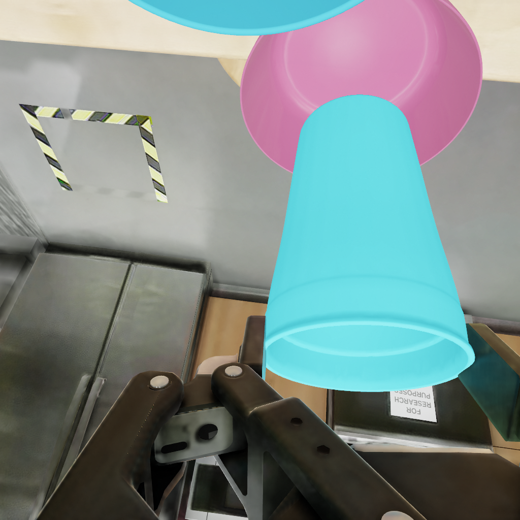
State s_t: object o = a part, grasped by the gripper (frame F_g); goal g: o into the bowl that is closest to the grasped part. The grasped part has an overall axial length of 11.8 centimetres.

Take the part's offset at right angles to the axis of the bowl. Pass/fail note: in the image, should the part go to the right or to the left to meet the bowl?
To the right
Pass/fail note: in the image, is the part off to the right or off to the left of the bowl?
Off to the left
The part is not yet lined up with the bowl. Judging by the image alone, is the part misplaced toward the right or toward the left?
Toward the left
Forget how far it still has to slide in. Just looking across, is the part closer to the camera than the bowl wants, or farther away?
farther away
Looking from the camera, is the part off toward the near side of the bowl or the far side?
Far side
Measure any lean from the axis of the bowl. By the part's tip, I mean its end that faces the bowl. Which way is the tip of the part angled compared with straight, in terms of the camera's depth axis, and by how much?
Toward the camera, 2°
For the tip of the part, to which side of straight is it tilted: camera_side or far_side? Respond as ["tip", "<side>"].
["tip", "camera_side"]
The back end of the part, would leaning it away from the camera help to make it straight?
No
